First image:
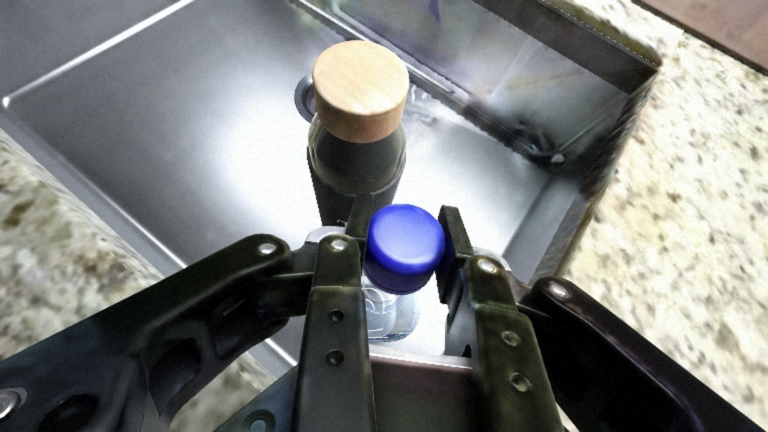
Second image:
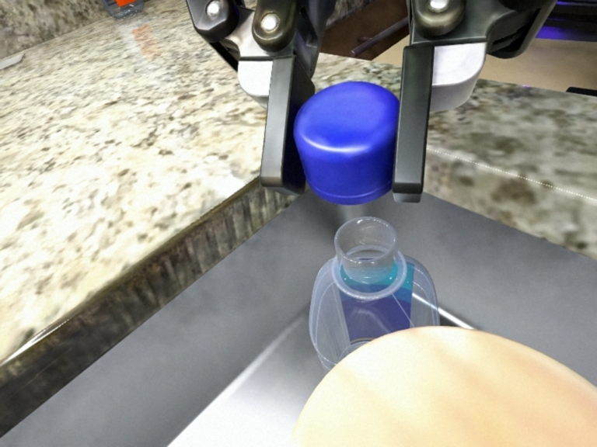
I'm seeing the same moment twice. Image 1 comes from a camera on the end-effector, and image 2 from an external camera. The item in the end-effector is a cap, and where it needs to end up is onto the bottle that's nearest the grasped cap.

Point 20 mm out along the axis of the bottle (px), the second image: (361, 202)
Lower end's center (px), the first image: (397, 259)
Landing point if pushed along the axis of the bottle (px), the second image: (361, 243)
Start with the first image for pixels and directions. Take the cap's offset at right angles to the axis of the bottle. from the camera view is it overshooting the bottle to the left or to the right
to the right
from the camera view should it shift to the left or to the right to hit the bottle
to the left
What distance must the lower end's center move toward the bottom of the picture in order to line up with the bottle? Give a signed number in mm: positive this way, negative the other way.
2.4
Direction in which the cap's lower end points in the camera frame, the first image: [-0.11, 0.55, 0.83]
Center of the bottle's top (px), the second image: (365, 238)
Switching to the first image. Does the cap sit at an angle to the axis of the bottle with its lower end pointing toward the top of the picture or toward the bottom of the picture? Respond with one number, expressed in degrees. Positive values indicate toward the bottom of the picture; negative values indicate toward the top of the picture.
12
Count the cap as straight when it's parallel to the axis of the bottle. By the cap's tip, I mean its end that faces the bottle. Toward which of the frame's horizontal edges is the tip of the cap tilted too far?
Toward the bottom edge
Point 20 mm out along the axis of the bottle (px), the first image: (388, 273)
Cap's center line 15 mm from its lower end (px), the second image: (348, 131)
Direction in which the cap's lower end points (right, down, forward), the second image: [0.23, 0.52, 0.82]
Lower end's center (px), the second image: (353, 166)
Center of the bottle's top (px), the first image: (384, 280)
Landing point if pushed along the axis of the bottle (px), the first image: (386, 275)
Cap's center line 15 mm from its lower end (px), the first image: (403, 242)
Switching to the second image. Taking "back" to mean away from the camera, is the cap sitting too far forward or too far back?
too far forward
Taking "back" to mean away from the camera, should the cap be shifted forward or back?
back
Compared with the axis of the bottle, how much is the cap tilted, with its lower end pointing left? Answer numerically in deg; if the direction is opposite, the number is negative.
-1
